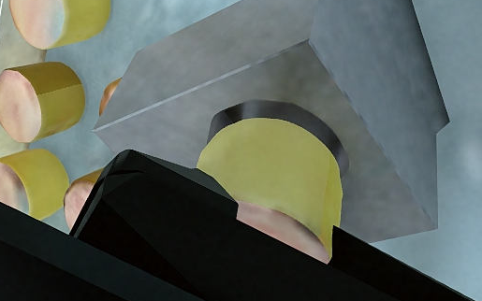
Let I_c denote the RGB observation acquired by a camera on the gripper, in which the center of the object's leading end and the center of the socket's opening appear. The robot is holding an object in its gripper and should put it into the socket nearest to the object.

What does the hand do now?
It's lined up and straight, so push it straight in.
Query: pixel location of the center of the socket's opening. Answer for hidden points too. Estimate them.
(275, 152)
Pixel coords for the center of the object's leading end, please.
(273, 159)
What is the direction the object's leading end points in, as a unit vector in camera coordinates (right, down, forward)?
[0.24, -0.65, 0.73]
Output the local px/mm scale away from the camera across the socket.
2.5
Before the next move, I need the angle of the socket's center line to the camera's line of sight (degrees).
46
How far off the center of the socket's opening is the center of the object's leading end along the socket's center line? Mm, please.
2.3 mm
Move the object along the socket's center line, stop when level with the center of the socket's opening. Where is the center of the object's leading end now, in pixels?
(275, 153)
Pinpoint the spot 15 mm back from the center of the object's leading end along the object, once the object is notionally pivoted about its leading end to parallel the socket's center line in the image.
(263, 200)
